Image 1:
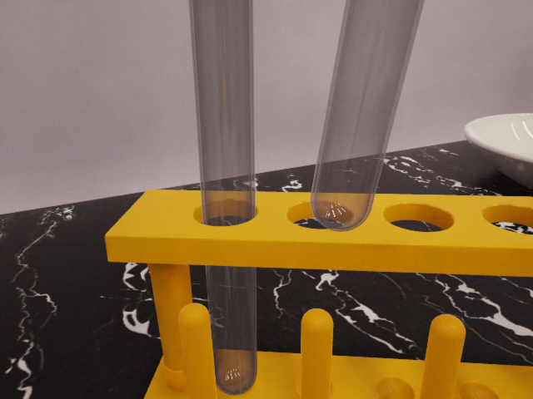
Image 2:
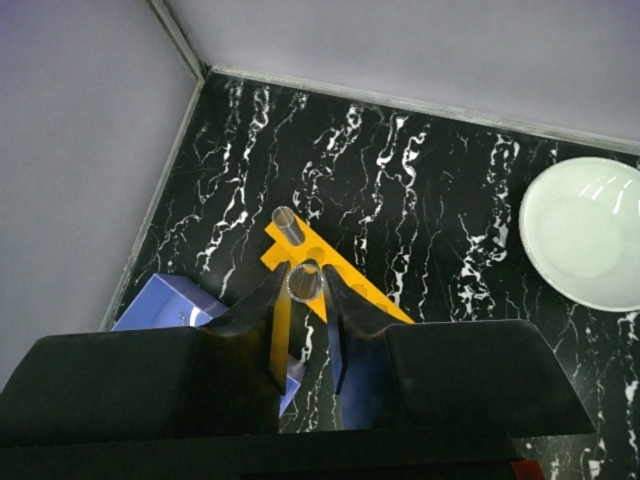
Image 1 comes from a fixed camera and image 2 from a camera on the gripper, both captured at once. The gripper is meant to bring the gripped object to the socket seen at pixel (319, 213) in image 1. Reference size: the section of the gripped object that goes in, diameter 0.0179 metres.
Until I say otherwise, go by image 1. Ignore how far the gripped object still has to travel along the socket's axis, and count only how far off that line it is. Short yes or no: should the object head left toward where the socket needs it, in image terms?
Yes
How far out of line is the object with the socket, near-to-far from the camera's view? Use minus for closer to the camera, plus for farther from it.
-13.4 mm
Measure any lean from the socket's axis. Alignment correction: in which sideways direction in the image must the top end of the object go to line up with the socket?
Left
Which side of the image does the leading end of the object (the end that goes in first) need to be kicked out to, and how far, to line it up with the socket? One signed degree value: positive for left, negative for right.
-8°
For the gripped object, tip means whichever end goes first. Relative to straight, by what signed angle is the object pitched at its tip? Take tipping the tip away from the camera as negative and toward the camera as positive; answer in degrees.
-3°
